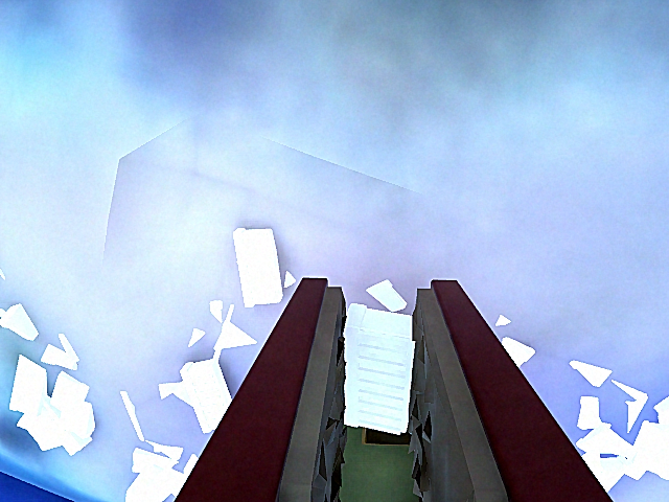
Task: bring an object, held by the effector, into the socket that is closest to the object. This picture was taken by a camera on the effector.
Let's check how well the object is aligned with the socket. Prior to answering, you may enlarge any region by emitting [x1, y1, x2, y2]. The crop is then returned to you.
[140, 142, 500, 502]
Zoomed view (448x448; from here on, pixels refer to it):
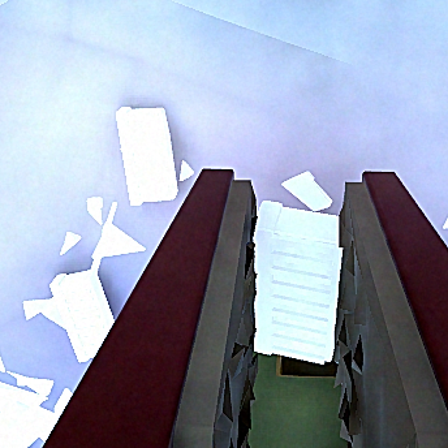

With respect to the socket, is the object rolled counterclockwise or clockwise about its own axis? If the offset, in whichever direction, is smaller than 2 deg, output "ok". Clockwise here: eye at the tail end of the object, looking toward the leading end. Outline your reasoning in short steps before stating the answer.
Across its leading end, its midline runs from (258, 336) to (333, 352)
Matched to the socket, that would run from (257, 342) to (334, 346)
So it's rolled about 11° clockwise
=> Clockwise

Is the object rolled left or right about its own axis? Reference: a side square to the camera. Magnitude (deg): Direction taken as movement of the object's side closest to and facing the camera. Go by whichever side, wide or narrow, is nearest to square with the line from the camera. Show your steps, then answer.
Across its leading end, its midline runs from (258, 336) to (333, 352)
Square to the camera, that would run from (257, 341) to (334, 347)
So it's rolled about 10° left
=> Left, 10 deg

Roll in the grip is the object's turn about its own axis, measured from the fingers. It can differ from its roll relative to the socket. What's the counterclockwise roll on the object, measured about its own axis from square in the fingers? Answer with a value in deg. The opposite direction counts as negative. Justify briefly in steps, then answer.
Across its leading end, its midline runs from (258, 336) to (333, 352)
Square in the fingers, that would run from (257, 343) to (334, 345)
So it's rolled about 12° clockwise
=> -12

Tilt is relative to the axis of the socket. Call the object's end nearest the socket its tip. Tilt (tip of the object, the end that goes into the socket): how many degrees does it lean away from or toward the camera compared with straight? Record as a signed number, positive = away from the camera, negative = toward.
19°

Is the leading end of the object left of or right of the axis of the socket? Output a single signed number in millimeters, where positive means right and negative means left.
-2.9

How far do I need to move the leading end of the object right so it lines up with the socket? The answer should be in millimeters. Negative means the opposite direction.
2.9

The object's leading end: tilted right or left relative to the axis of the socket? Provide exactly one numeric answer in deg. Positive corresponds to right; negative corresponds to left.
-2

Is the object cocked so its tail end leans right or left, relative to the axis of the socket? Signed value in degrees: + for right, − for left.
2

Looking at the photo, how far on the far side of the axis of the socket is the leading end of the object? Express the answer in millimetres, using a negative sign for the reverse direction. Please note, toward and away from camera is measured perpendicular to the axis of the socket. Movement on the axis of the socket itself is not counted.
-8.5

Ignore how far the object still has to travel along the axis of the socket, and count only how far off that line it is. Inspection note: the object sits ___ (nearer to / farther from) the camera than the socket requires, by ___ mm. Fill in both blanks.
Nearer to, 8.5 mm
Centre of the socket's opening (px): (317, 362)
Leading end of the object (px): (295, 344)
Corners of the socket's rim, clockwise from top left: (280, 349), (353, 350), (357, 377), (279, 375)
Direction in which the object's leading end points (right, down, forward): [0.02, 0.82, 0.57]
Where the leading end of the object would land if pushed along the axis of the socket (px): (296, 403)
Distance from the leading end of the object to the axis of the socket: 9.0 mm
